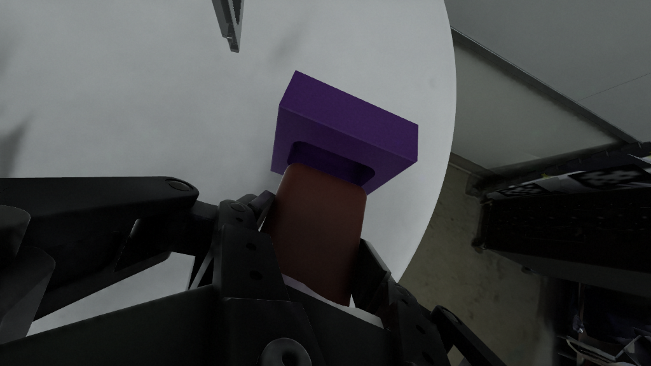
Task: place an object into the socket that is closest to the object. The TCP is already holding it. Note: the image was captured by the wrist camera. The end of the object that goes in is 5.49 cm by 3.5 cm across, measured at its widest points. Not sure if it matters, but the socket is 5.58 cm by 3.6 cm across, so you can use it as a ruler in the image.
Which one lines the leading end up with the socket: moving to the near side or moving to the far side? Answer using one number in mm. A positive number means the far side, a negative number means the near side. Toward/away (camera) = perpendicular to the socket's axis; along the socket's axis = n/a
-8.4
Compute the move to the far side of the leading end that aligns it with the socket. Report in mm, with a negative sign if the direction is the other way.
-8.4
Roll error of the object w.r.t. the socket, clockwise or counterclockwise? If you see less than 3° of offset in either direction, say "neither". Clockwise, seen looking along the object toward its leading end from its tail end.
neither
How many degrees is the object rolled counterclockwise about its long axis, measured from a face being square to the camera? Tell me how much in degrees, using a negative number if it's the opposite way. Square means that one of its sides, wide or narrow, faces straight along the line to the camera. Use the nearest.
-10.0
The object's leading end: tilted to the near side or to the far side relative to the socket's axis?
far side
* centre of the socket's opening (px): (329, 168)
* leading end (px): (325, 182)
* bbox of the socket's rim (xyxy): [285, 137, 380, 191]
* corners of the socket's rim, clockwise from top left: (293, 137), (380, 171), (355, 191), (285, 166)
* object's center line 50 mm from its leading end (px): (303, 255)
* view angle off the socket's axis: 59.0°
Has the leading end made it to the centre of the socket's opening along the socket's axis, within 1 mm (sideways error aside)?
no
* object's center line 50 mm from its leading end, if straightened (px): (305, 256)
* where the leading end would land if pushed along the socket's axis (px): (327, 174)
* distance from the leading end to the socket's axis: 8.4 mm
